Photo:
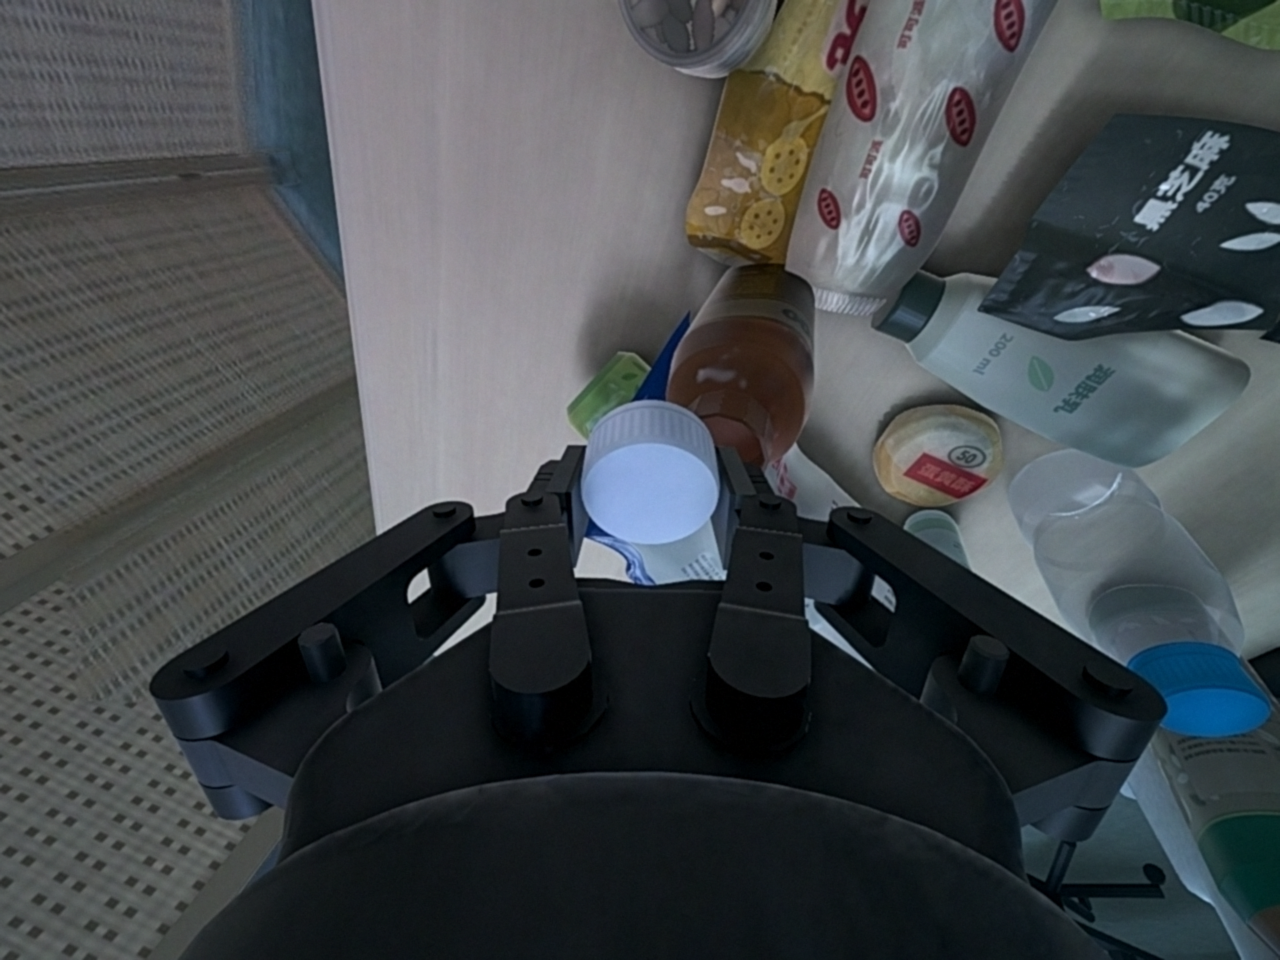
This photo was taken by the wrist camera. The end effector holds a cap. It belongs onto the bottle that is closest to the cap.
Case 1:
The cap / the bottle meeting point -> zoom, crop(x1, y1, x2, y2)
crop(490, 250, 810, 570)
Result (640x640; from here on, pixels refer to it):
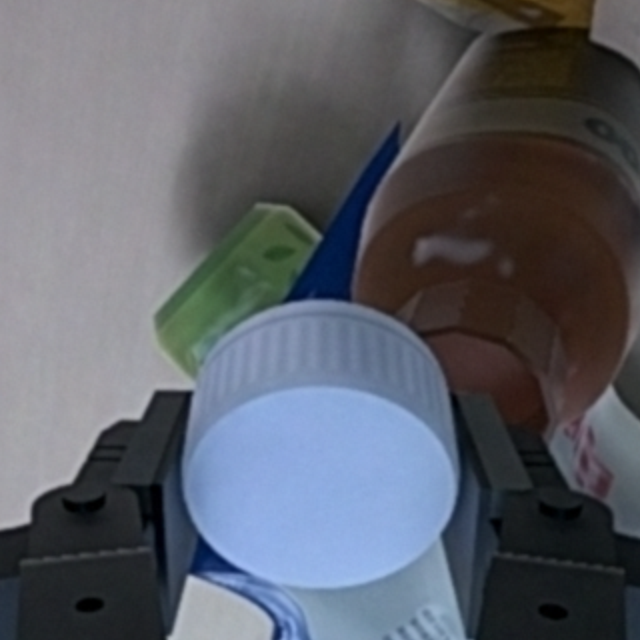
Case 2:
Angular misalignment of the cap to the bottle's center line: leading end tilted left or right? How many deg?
Left, 16°
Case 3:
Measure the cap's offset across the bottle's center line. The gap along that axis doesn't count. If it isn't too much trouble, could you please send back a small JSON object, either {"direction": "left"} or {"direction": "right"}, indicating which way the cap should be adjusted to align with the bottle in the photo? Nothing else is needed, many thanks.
{"direction": "right"}
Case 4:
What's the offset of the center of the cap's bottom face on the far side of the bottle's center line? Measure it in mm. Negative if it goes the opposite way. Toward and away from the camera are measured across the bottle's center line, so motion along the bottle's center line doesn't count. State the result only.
-3.6
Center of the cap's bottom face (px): (320, 405)
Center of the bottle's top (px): (456, 413)
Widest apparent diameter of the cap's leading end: 252 px
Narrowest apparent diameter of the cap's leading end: 202 px
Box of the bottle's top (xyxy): [361, 325, 558, 492]
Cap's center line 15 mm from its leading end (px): (320, 468)
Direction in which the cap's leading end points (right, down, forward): [0.02, -0.64, 0.77]
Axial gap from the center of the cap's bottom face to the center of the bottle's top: 16.9 mm
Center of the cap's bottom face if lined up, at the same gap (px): (438, 472)
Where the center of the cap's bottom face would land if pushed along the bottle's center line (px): (347, 351)
